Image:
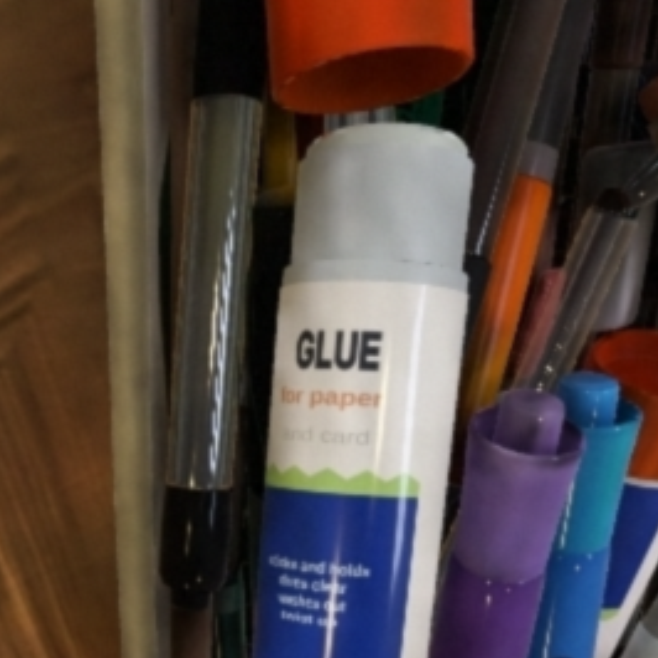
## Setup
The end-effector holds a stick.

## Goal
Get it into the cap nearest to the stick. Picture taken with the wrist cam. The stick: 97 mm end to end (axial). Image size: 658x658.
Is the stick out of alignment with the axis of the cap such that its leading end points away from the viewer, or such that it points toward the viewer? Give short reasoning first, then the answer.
If it were straight, the stick would be seen about 76° from end-on
It's seen about 74° from end-on
Its back end leans 76 - 74 = 2° toward the viewer, so its leading end points away from the viewer
Answer: away
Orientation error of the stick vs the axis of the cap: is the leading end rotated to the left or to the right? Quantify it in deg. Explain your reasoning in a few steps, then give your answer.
Leading end at [386, 145]
50 mm back along its center line: [358, 504]
If it were straight, that would be at [410, 502]
The difference has a component of 51.7 px to the left
At about 6.86 px/mm, that's 51.7 / 6.86 = 7.5 mm
Its back end leans asin(7.5 / 50) = 9° that way, so its leading end points to the right
Answer: 9 deg right
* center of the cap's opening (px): [371, 82]
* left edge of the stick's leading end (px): [307, 146]
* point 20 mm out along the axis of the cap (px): [381, 233]
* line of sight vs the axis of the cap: 73 deg
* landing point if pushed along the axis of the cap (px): [382, 79]
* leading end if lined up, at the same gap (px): [375, 147]
